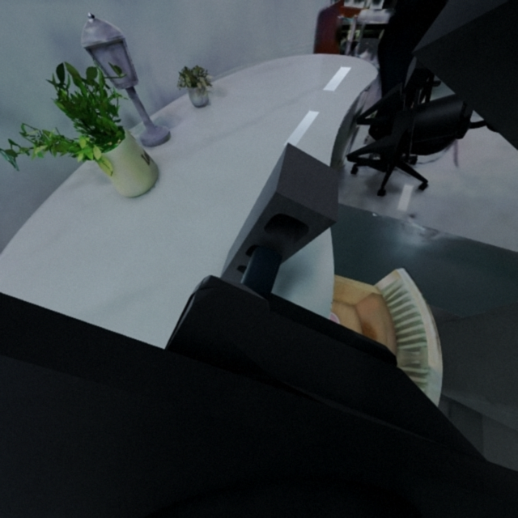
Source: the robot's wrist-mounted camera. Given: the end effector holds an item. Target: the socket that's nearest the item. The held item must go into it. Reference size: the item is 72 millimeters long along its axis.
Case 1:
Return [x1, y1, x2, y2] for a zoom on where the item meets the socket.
[220, 220, 320, 320]
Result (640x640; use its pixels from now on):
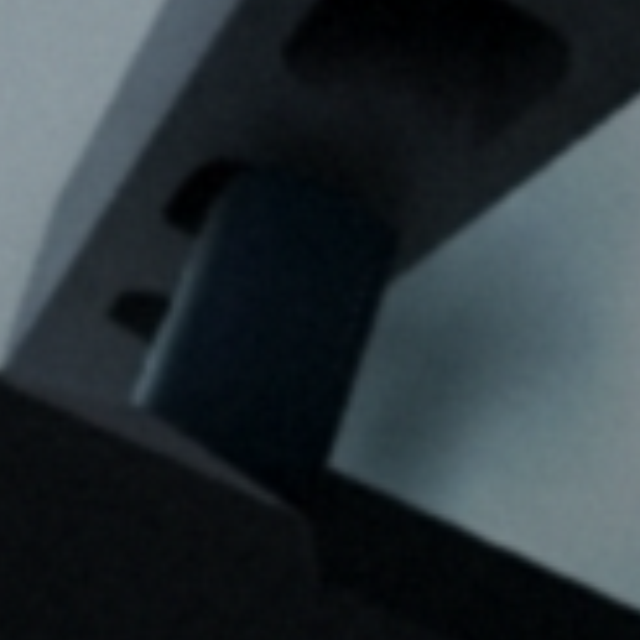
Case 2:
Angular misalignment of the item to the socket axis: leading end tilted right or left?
Right
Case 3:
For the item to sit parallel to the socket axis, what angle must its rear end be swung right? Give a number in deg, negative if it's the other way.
+7
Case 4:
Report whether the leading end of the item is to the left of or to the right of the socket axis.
Right
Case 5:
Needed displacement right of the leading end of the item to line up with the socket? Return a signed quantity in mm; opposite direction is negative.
-5
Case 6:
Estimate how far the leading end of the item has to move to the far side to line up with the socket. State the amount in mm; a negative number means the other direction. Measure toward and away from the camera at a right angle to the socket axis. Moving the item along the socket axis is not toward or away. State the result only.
+8
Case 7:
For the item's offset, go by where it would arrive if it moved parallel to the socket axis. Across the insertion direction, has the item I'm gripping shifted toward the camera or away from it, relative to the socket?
It has shifted toward the camera.
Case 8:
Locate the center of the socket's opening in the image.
(270, 221)
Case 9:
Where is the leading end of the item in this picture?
(308, 218)
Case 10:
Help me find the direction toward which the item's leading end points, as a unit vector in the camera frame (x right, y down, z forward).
[0.33, -0.84, 0.42]
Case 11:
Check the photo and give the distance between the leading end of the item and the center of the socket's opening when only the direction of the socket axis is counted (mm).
3 mm
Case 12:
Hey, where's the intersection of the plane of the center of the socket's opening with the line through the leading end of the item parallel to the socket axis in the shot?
(313, 196)
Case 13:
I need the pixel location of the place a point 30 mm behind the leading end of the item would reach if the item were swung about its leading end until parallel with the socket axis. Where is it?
(257, 452)
